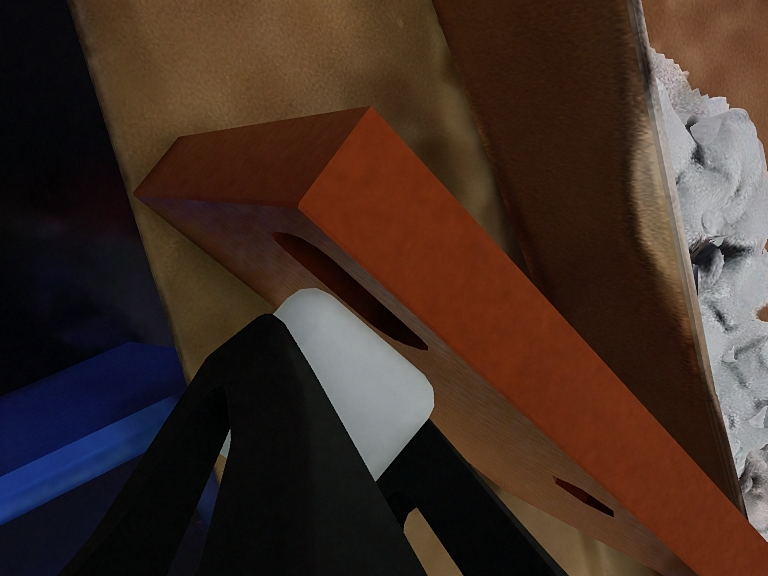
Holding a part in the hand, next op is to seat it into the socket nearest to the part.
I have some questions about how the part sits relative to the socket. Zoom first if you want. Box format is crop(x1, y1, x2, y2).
crop(180, 140, 540, 500)
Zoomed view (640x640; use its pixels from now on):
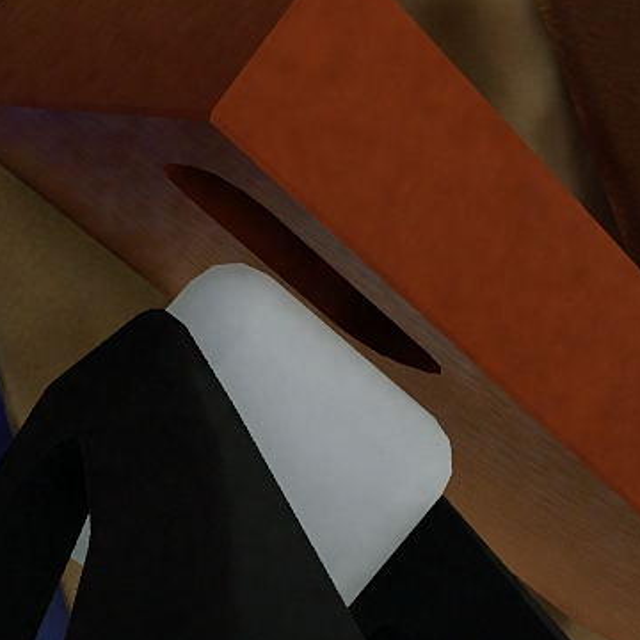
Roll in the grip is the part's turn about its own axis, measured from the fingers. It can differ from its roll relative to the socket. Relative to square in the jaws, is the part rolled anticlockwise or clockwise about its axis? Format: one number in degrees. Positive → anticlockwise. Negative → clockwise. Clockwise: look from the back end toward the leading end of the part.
16
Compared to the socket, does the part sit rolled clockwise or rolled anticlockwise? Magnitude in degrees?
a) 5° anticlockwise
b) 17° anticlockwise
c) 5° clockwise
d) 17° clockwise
b
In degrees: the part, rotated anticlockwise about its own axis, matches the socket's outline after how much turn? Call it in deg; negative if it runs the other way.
-17
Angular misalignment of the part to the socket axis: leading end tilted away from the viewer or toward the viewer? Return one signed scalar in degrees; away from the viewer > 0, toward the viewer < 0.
-9
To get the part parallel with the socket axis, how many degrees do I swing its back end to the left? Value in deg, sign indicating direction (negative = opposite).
-6
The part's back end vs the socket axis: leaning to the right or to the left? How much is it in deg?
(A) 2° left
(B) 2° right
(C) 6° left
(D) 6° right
C
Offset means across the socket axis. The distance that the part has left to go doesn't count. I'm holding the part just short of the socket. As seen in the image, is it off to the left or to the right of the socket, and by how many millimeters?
To the right, 7 mm
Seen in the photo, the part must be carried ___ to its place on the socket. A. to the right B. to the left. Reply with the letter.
B
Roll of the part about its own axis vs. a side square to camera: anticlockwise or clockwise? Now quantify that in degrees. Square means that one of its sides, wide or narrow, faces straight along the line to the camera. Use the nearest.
Clockwise, 16°
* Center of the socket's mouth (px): (305, 273)
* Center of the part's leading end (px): (351, 346)
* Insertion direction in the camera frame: [0.55, -0.80, 0.24]
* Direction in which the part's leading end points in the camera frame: [0.65, -0.76, 0.08]
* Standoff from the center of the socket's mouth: 3 mm
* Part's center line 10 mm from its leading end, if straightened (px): (290, 437)
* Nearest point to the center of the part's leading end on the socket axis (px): (285, 302)
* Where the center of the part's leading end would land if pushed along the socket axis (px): (371, 317)
